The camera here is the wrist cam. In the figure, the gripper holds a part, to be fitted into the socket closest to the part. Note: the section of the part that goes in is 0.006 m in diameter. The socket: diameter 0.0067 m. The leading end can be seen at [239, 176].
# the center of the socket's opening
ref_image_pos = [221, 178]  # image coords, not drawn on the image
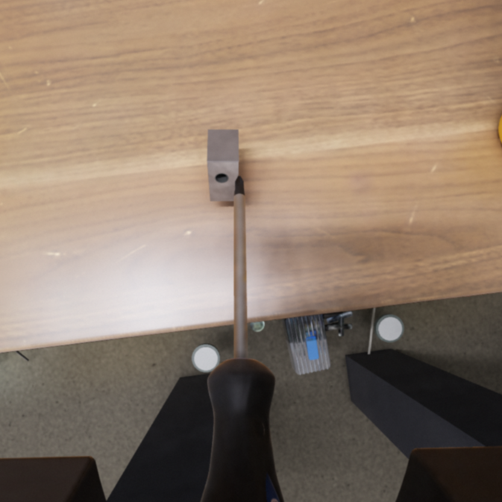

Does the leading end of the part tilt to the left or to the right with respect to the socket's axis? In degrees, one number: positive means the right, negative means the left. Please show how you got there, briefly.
Leading end at [239, 176]
50 mm back along its center line: [239, 257]
If it were straight, that would be at [240, 255]
The difference has a component of 1.0 px to the left
At about 2.06 px/mm, that's 1.0 / 2.06 = 0.5 mm
Its rear end leans asin(0.5 / 50) = 1° that way, so its leading end points to the right
So: 1
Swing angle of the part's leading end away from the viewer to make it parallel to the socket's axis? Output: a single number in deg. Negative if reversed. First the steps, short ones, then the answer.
If it were straight, the part would be seen about 47° from end-on
It's seen about 49° from end-on
Its rear end leans 49 - 47 = 2° away from the viewer, so its leading end points toward the viewer
So: 2
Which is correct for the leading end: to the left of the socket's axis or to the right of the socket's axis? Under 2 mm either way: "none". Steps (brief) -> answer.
Leading end at [239, 176], socket at [221, 178]
Gap along the axis ≈ 2.3 mm
Pushed straight in, it lands at [239, 173]
Its miss has a component of 17.5 px to the right
Scale that way ≈ 1.82 px/mm
Offset = 17.5 / 1.82 = 9.6 mm
So: right
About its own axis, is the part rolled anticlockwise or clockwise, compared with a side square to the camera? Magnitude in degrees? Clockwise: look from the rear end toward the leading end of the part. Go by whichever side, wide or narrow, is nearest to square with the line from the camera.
Unclear from this view: probably between 5 deg clockwise and 26 deg anticlockwise. A closer look or another angle would help.
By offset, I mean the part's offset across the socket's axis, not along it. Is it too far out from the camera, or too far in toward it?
Too far in toward the camera, 3.7 mm.
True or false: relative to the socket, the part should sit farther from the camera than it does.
True
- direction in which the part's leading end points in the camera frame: [0.00, -0.91, 0.41]
